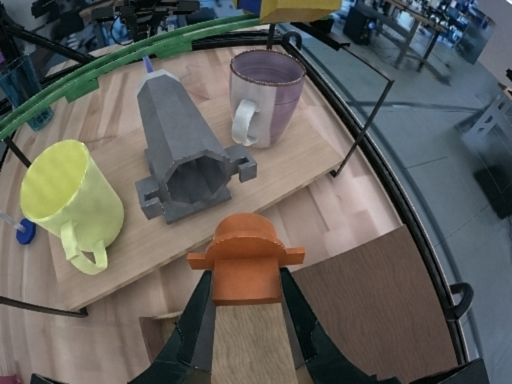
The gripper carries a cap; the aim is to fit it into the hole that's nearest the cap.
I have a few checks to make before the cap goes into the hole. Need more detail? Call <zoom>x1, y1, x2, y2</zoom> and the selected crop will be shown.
<zoom>100, 110, 330, 340</zoom>
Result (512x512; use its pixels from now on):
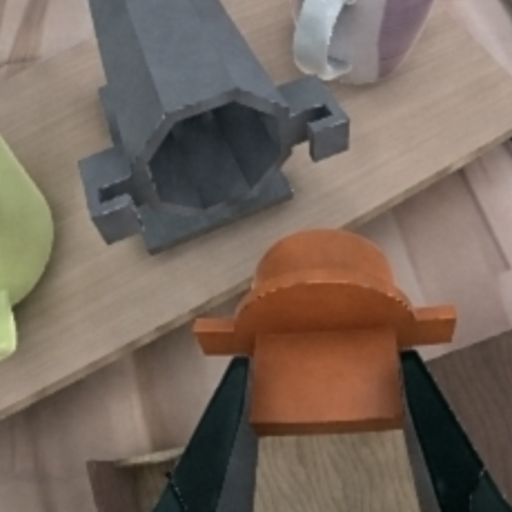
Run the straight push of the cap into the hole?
Not yet. Swing the cap's back end 22 deg right and 19 deg to the far side, pivoting on its leading end. Shift the cap 11.8 mm left and 15.9 mm to the near side. Then guide it straight in.
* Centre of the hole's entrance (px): (216, 160)
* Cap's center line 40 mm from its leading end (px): (327, 404)
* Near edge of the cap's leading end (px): (310, 227)
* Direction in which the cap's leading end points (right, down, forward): [-0.05, -0.63, 0.78]
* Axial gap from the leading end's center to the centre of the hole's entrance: 40.5 mm
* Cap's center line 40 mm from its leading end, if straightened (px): (397, 399)
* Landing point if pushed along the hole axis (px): (266, 171)
